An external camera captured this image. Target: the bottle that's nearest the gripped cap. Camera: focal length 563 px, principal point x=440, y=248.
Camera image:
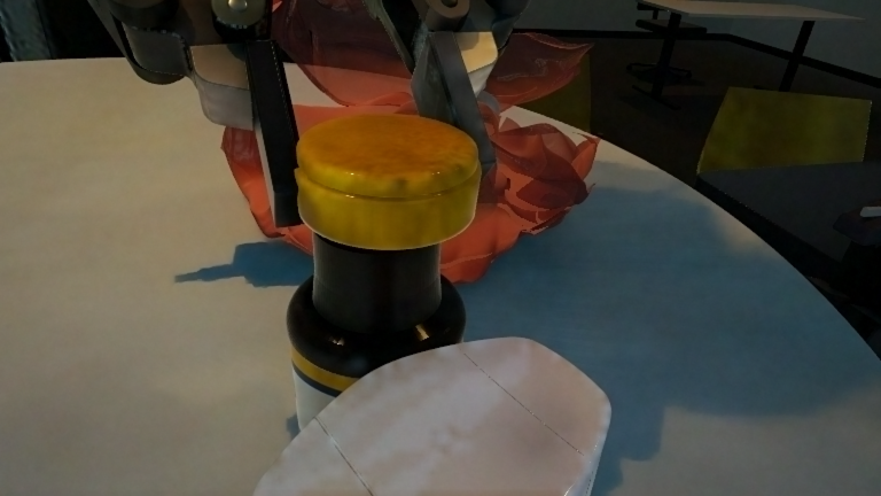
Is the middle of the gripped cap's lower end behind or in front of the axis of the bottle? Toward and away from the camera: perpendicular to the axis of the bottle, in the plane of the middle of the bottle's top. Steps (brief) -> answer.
Lower end at x=388, y=204, bottle at x=377, y=220
Gap along the axis ≈ 7.2 mm
Pushed straight on, it lands at x=387, y=231
Its miss has a component of 11.6 px toward the viewer
Scale that way ≈ 2.04 px/mm
Offset = 11.6 / 2.04 = 5.7 mm
Final answer: In front
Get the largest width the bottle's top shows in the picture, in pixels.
132 px
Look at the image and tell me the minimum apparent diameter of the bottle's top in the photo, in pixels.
62 px
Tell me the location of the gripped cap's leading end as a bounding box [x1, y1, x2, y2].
[298, 168, 475, 250]
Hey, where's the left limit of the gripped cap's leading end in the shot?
x=298, y=203
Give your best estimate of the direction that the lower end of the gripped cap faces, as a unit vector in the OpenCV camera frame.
[-0.06, 0.85, 0.52]
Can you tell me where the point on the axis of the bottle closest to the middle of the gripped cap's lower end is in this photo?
x=377, y=193
